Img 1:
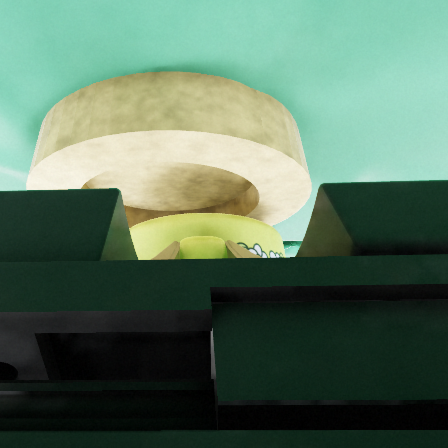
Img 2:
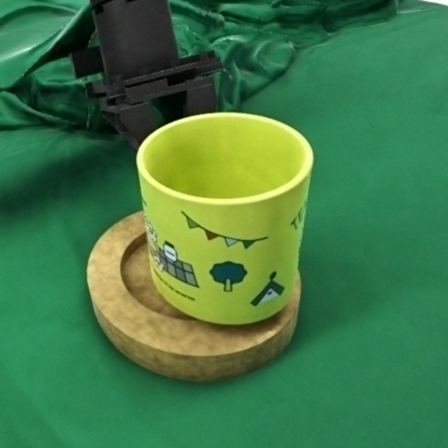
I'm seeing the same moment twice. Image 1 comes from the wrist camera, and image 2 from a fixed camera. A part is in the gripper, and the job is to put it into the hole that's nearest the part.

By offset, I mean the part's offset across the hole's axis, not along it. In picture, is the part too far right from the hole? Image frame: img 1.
Yes
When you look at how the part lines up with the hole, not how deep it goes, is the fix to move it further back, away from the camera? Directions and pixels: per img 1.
No
